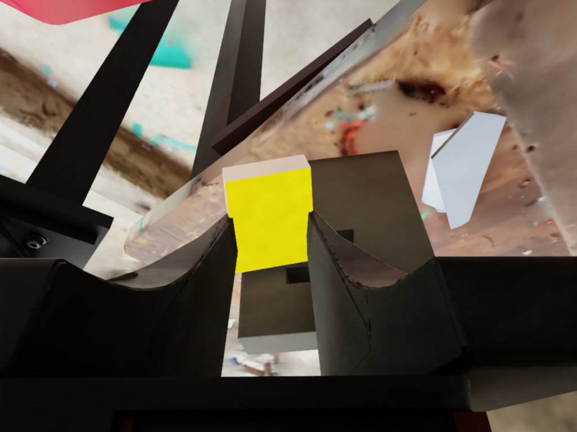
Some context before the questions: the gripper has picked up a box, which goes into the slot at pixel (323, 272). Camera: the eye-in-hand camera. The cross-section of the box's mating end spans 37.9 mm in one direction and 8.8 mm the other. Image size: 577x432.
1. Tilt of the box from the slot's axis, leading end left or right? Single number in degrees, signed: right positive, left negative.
-11
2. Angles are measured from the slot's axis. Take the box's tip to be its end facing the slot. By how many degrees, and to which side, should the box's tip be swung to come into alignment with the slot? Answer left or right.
11 degrees, right
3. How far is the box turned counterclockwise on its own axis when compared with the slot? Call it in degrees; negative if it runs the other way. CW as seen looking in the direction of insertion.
13
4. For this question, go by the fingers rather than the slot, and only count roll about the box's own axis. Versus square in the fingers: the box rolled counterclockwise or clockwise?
counterclockwise
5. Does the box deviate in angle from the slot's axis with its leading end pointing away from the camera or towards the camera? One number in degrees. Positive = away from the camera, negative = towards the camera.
-6
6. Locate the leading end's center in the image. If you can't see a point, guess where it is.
[274, 259]
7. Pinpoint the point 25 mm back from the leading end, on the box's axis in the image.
[275, 220]
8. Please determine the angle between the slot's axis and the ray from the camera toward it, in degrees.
31
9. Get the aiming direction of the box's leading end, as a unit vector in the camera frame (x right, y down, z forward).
[-0.05, 0.74, 0.67]
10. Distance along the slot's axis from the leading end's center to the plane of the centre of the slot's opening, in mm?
21 mm
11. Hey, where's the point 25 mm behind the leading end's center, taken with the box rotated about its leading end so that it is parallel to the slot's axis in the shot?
[264, 226]
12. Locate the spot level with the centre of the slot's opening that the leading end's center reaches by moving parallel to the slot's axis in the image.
[280, 281]
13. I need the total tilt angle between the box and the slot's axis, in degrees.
13
